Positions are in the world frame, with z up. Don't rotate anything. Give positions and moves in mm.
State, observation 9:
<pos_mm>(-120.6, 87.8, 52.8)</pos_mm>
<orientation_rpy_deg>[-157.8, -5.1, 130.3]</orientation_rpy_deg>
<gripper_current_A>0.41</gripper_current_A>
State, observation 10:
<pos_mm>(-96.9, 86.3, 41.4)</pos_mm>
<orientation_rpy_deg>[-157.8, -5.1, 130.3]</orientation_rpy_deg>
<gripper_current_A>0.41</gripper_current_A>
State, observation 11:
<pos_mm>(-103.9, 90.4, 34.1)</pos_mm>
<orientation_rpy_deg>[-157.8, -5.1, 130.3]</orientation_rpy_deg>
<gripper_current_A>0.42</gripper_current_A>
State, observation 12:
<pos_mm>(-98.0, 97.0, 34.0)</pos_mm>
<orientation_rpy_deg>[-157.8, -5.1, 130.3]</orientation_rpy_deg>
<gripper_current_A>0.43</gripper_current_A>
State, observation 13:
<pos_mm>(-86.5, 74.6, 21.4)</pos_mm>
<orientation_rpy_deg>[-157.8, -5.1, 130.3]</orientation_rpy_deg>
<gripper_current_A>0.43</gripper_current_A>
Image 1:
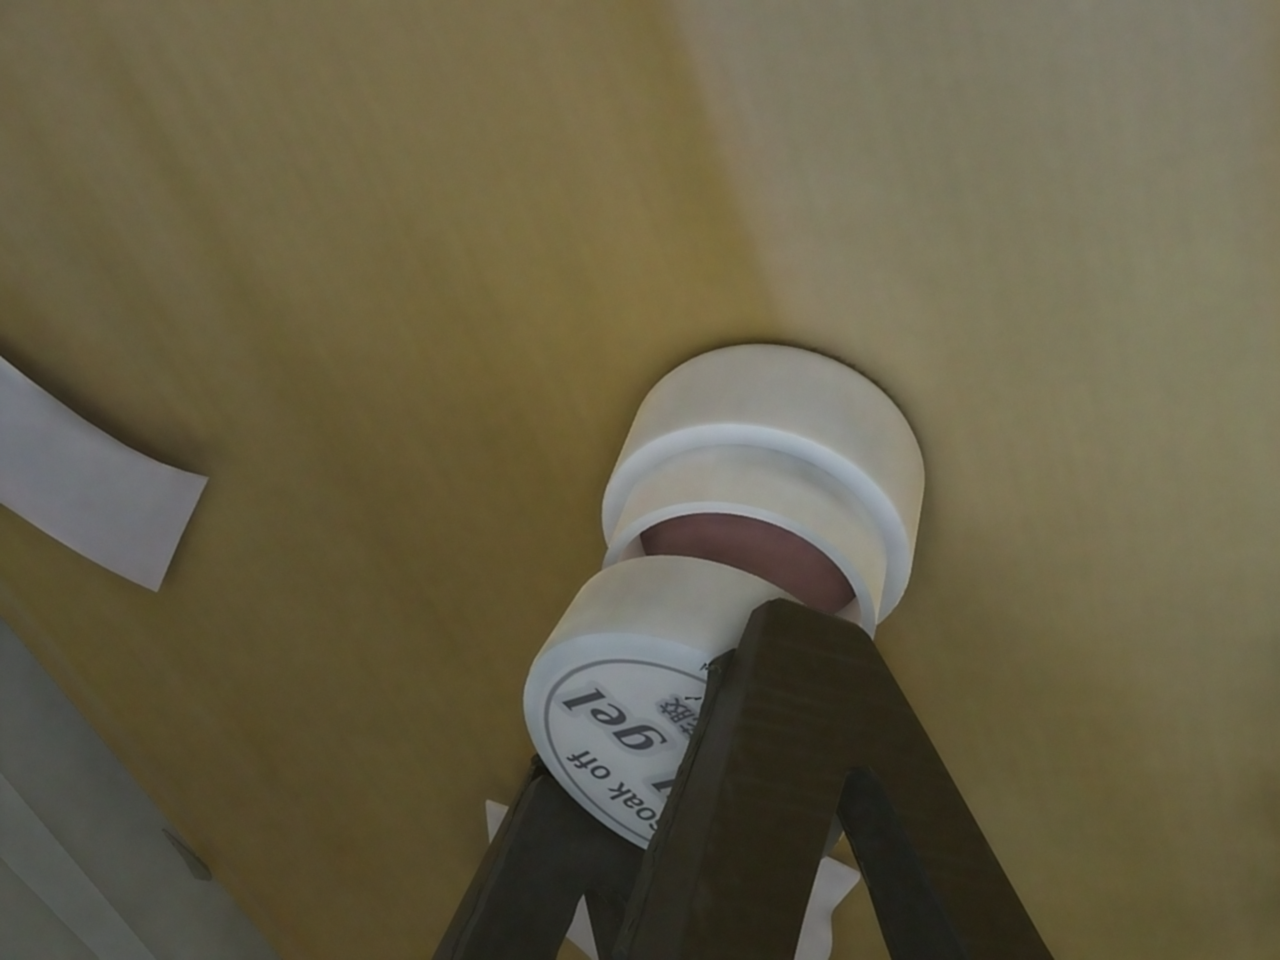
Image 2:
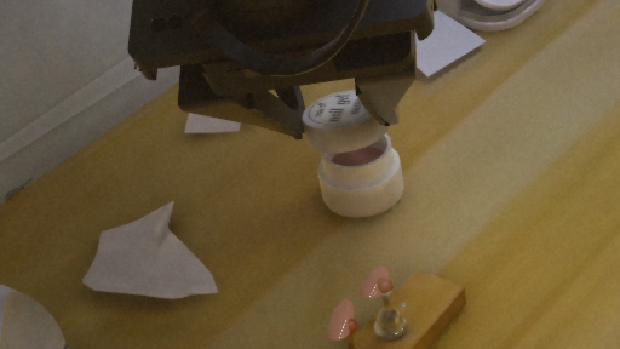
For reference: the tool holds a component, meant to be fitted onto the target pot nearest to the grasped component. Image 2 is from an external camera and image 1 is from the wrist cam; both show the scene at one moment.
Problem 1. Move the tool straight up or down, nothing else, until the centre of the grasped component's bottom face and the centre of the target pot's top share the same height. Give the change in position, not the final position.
(0.0, 0.0, -8.3)

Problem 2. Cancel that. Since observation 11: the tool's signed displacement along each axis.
(17.4, -15.8, -12.7)

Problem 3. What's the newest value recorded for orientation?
[-157.8, -5.1, 130.3]
